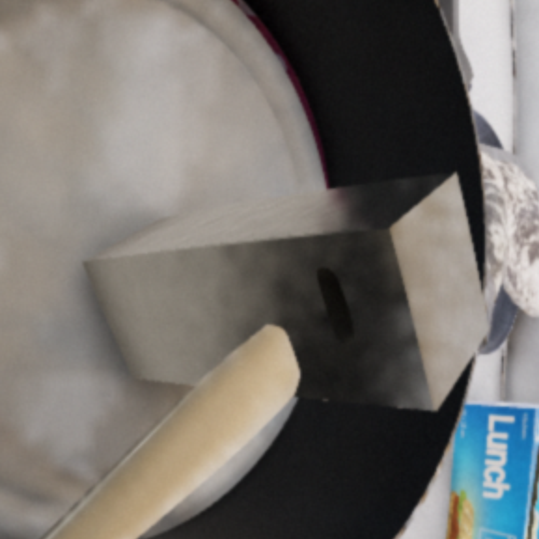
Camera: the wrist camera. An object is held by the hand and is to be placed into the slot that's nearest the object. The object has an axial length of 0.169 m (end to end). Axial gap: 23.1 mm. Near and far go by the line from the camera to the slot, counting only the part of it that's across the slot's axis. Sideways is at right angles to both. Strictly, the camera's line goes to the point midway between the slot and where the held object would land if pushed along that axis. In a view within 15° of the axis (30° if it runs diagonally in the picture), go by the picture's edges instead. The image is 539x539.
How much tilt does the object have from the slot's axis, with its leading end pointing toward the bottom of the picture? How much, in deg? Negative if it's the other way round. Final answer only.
-1
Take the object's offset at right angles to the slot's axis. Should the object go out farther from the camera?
Yes
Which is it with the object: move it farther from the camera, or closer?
Move it farther from the camera, 5.7 mm.
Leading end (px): (289, 352)
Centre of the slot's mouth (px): (336, 306)
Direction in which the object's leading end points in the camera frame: [0.55, -0.50, 0.66]
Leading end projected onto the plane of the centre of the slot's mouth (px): (353, 294)
